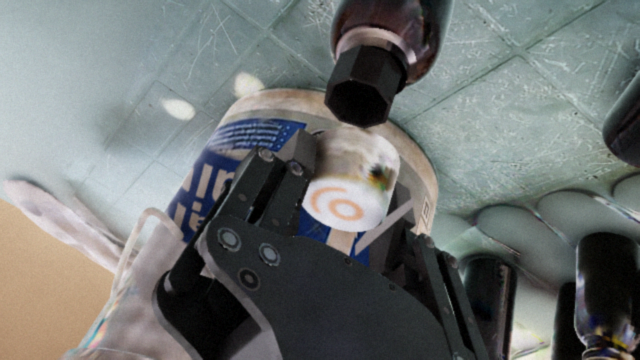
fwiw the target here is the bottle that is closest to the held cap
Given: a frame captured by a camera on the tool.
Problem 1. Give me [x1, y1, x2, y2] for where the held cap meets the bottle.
[280, 20, 510, 250]
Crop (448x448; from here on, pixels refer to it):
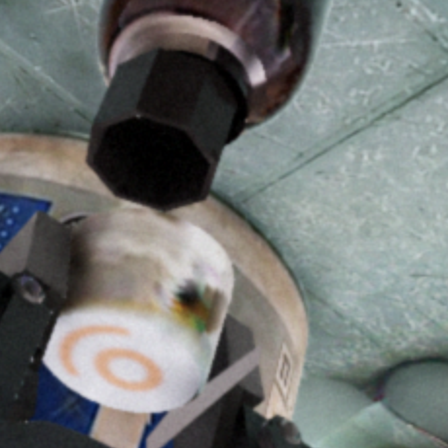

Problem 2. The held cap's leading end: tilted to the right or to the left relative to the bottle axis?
left

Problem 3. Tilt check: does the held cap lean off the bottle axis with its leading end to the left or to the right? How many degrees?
left, 2°

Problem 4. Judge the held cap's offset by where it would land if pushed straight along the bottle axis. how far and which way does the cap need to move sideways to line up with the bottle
6.0 mm left

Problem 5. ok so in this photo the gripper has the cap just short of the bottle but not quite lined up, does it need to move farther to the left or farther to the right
farther to the left
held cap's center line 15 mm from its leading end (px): (127, 335)
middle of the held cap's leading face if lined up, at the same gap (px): (116, 253)
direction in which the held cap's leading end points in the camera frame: [0.26, -0.78, 0.57]
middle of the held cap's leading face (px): (147, 269)
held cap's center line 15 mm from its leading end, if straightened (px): (124, 335)

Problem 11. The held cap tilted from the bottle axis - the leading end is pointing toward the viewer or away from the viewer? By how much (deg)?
0°
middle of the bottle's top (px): (150, 163)
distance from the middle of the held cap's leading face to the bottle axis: 6.1 mm
